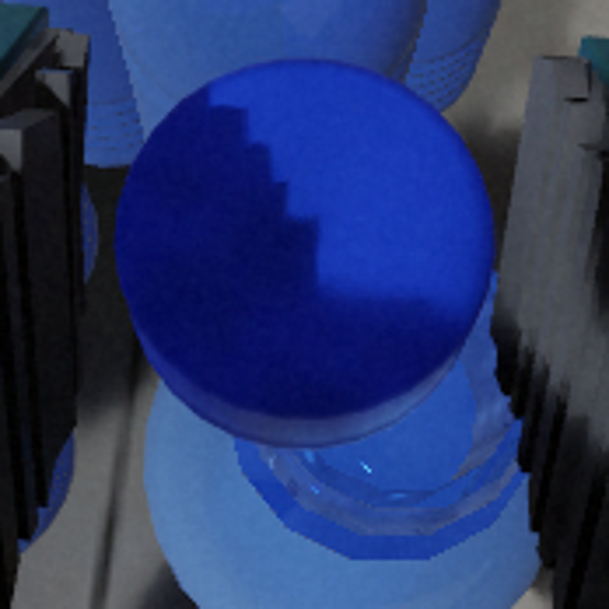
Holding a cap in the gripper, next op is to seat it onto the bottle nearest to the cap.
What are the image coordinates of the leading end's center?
[301, 275]
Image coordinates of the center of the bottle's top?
[401, 363]
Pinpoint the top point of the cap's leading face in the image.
[299, 119]
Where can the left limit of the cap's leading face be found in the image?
[128, 276]
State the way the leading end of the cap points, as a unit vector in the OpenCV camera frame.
[0.01, 0.35, 0.94]
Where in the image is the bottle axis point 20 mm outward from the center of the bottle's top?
[434, 302]
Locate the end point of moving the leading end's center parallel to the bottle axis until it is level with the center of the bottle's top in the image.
[300, 287]
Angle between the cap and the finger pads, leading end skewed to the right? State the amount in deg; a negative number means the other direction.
1
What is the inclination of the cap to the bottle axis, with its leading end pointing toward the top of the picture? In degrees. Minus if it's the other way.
-1
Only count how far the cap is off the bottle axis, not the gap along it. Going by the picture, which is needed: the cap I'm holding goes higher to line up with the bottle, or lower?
lower
